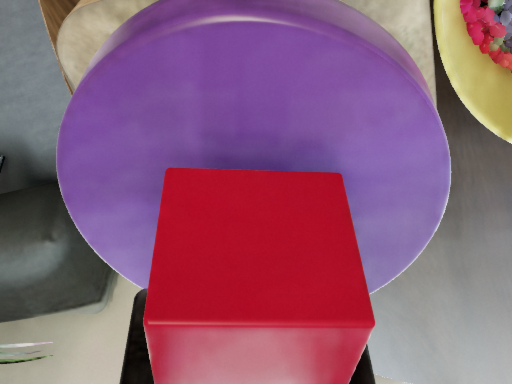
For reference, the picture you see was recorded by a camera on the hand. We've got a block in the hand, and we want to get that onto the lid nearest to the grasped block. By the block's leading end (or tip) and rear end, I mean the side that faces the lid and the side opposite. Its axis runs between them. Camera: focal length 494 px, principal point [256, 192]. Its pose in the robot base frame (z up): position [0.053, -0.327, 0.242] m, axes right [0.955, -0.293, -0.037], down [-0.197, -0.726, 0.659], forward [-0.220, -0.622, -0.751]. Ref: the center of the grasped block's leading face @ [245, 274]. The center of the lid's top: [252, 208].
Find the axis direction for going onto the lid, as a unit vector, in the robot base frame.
[0.00, 0.00, -1.00]
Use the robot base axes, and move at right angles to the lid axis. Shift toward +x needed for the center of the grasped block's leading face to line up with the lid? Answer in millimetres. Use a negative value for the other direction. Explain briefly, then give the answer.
Move to the right ≈ 0.4 mm, along [0.94, -0.34, 0.00]
Move further from the camera ≈ 1.7 mm, along [-0.34, -0.94, 0.00]
x: 0.4 × 0.94 + 1.7 × -0.34 = -0.2 mm
Final answer: -0.2
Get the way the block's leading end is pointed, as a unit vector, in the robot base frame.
[-0.05, 0.08, -1.00]
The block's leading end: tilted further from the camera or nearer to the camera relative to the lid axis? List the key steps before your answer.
Leading end at [245, 274]
20 mm back along its center line: [247, 368]
If it were straight, that would be at [239, 364]
The difference has a component of 3.6 px further from the camera
At about 2.95 px/mm, that's 3.6 / 2.95 = 1.2 mm
Its rear end leans asin(1.2 / 20) = 3° that way, so its leading end points nearer to the camera
Final answer: nearer
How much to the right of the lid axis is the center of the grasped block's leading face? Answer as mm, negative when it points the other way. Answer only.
-0.4
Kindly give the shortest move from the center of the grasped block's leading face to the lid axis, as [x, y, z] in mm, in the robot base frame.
[-0.2, -1.7, 0.0]
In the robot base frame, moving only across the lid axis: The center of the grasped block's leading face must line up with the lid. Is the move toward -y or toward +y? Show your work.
Move to the right ≈ 0.4 mm, along [0.94, -0.34, 0.00]
Move further from the camera ≈ 1.7 mm, along [-0.34, -0.94, 0.00]
y: 0.4 × -0.34 + 1.7 × -0.94 = -1.7 mm
Final answer: -y
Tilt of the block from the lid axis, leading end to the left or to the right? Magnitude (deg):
left, 4°
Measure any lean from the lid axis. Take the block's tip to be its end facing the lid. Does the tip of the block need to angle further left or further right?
Further right
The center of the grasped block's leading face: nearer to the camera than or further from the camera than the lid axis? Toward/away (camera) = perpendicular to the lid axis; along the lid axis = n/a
nearer
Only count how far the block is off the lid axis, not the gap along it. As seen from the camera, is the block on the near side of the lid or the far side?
near
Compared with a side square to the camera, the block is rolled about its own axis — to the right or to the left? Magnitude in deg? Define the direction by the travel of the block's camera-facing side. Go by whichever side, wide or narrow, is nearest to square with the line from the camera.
right, 4°
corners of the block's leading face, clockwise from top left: [165, 165], [342, 169], [297, 345], [180, 345]
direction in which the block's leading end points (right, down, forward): [-0.03, -0.71, 0.71]
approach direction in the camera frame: [0.04, -0.66, 0.75]
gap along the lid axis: 21.7 mm
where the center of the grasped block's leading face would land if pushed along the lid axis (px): [250, 203]
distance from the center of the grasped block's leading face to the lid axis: 1.7 mm
